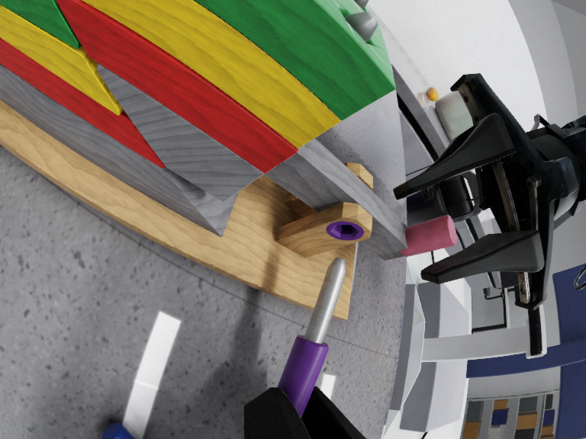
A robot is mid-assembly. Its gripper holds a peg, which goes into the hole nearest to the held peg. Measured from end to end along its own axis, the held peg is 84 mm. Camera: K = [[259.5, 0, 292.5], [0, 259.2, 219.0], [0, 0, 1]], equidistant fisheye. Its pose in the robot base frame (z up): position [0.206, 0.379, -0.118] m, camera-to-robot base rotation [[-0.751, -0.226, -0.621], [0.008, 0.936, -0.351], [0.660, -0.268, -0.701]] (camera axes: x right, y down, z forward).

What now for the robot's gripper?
Tilt the peg's back end 10° right and 13° to the near side, pivoting on its leading end. Move the peg 0.5 mm right. Then guide it straight in.
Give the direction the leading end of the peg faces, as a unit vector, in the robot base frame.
[-0.20, -0.94, 0.28]
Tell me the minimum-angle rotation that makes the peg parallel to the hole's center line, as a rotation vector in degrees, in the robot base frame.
[15, -4, -3]
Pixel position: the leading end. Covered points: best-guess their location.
(340, 258)
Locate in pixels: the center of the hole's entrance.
(345, 231)
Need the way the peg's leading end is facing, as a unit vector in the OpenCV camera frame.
[0.33, -0.91, 0.26]
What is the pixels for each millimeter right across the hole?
2.2
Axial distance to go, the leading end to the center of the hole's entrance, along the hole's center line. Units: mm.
13.4 mm
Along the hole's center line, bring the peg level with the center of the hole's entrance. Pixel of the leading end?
(343, 231)
